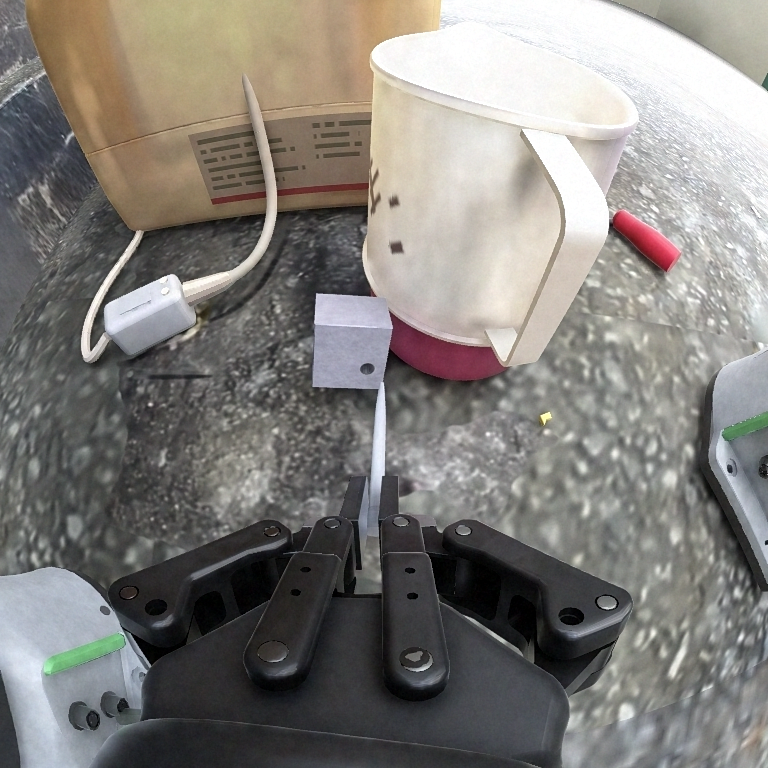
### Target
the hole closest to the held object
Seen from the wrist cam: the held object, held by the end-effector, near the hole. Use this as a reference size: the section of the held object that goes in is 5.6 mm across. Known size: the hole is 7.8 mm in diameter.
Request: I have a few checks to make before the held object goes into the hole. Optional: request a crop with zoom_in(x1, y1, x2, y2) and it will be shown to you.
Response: zoom_in(320, 330, 420, 430)
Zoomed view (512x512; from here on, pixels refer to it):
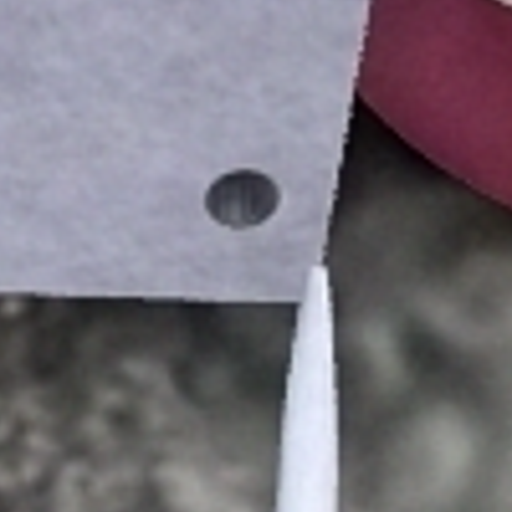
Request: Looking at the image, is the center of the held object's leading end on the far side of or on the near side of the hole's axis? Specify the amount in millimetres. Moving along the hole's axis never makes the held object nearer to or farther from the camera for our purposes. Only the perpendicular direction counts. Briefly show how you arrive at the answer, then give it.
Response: Leading end at (316, 274), hole at (242, 199)
Gap along the axis ≈ 10.0 mm
Pushed straight in, it lands at (306, 215)
Its miss has a component of 25.9 px to the far side
Scale that way ≈ 6.96 px/mm
Offset = 25.9 / 6.96 = 3.7 mm
=> 3.7 mm to the far side
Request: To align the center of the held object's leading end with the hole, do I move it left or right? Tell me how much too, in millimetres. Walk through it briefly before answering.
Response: Leading end at (316, 274), hole at (242, 199)
Gap along the axis ≈ 10.0 mm
Pushed straight in, it lands at (306, 215)
Its miss has a component of 60.8 px right
Scale that way ≈ 9.0 px/mm
Offset = 60.8 / 9.0 = 6.8 mm
=> 6.8 mm left
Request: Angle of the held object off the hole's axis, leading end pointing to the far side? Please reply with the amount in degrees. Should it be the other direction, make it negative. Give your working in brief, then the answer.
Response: If it were straight, the held object would be seen about 41° from end-on
It's seen about 44° from end-on
Its back end leans 44 - 41 = 3° to the far side, so its leading end points to the near side
=> -3
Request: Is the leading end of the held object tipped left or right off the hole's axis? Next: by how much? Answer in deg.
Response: 8° right
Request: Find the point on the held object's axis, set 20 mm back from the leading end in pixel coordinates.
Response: (310, 411)
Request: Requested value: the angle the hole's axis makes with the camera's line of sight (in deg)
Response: 39
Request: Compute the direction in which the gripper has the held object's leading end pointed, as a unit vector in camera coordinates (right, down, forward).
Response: [0.03, -0.69, 0.72]
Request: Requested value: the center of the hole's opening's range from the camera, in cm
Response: 22.2 cm
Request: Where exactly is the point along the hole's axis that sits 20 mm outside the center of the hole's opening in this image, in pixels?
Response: (258, 320)
